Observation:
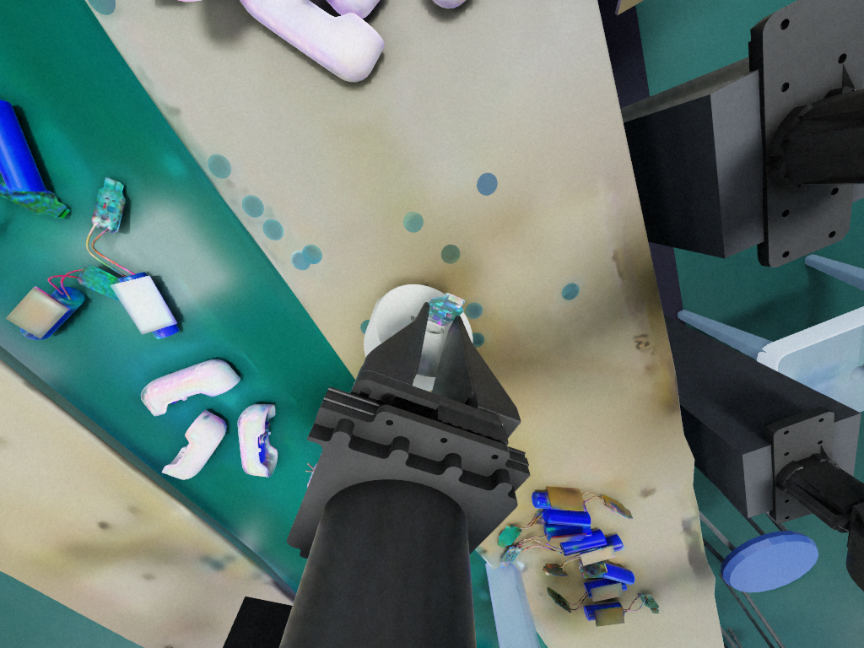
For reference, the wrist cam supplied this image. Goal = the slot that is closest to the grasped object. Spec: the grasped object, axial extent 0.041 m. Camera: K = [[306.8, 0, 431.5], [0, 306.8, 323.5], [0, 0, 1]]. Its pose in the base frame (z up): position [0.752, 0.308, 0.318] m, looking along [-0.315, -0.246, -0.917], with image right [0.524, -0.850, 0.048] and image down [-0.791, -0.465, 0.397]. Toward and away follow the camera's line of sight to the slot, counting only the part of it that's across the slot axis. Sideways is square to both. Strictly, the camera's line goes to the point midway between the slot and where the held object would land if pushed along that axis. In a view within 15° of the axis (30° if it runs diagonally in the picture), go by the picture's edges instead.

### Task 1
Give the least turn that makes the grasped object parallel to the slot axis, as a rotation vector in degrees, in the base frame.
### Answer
[-1, 12, 0]
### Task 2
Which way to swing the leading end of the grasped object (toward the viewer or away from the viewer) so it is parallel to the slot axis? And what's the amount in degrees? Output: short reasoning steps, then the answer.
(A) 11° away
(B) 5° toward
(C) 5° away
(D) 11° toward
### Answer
If it were straight, the grasped object would be seen about 39° from end-on
It's seen about 28° from end-on
Its rear end leans 39 - 28 = 11° toward the viewer, so its leading end points away from the viewer
Final answer: D
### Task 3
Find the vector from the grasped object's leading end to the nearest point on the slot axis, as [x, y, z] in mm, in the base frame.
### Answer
[-0.2, 0.3, 0.2]
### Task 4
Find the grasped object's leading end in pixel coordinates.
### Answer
(431, 321)
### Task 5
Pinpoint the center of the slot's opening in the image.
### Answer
(427, 326)
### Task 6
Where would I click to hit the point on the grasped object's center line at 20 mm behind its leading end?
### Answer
(442, 310)
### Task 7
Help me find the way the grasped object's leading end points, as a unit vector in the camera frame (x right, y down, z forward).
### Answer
[-0.34, 0.32, 0.88]
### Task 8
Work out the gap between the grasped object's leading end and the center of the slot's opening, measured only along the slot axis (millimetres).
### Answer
7.2
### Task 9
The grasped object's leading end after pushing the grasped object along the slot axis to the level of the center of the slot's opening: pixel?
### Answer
(427, 326)
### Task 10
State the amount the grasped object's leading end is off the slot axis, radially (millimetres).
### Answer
0.4
